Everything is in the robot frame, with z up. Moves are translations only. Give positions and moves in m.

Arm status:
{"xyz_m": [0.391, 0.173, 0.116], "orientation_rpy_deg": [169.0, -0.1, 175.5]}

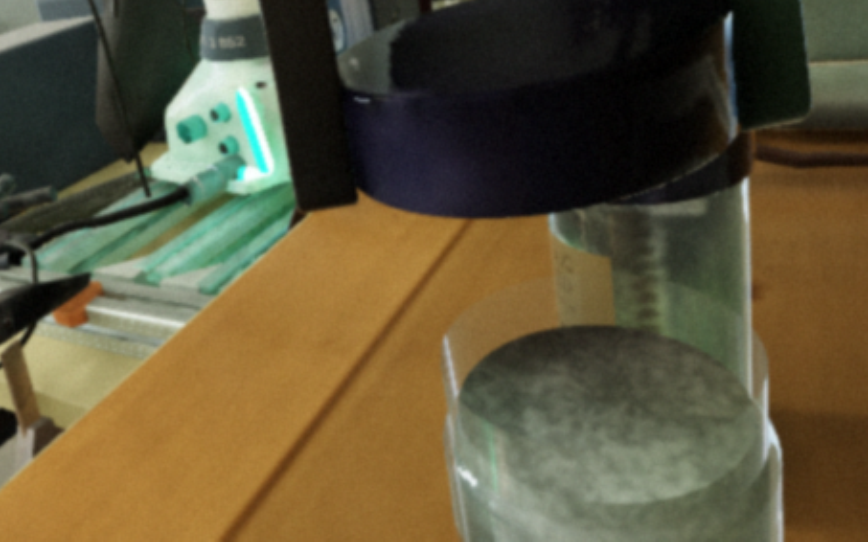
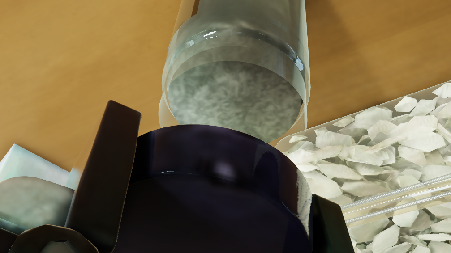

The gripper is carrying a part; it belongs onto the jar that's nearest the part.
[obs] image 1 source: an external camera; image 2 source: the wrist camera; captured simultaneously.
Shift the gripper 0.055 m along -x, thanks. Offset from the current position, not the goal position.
[-0.055, 0.000, 0.000]

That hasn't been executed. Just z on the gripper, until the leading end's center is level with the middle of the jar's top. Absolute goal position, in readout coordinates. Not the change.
[0.391, 0.173, 0.077]
